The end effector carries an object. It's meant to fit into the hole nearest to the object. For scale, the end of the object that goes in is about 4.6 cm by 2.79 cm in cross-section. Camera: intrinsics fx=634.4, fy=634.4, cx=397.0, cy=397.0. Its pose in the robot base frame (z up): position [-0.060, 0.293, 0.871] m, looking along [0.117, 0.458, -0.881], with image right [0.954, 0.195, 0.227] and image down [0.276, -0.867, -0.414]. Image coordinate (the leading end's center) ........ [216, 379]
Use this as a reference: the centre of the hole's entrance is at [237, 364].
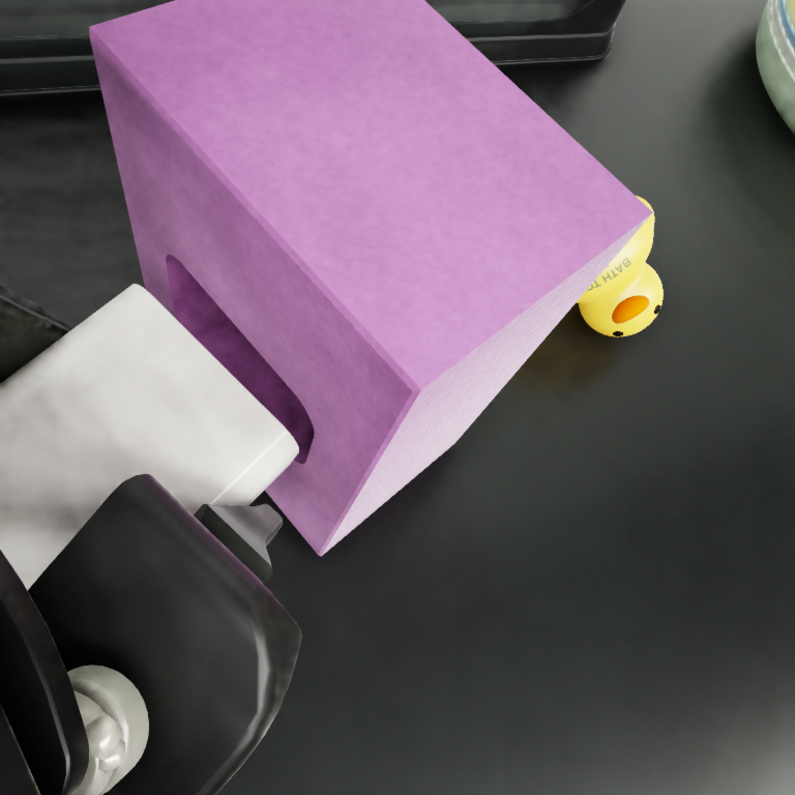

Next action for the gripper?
Tilt the object's rear end 8.4 deg up in the image and 2.0 deg toward the camera, pivoting on its leading end. Roll it 9.4 deg counterclockwise, as seen from its rear end. Move the object 0.6 mm toward the camera. Then guide it straight in.

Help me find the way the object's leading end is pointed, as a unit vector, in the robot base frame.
[0.48, 0.87, 0.09]

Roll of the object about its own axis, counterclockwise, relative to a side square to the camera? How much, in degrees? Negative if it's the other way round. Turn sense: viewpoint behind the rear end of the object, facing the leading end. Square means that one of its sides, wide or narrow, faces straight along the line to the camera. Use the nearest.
+11.2
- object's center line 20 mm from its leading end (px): [138, 446]
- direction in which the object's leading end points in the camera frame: [0.65, -0.66, 0.38]
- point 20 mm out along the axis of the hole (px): [152, 417]
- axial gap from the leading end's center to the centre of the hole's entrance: 5.3 mm
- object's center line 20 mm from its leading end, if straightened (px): [128, 435]
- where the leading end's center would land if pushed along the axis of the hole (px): [237, 366]
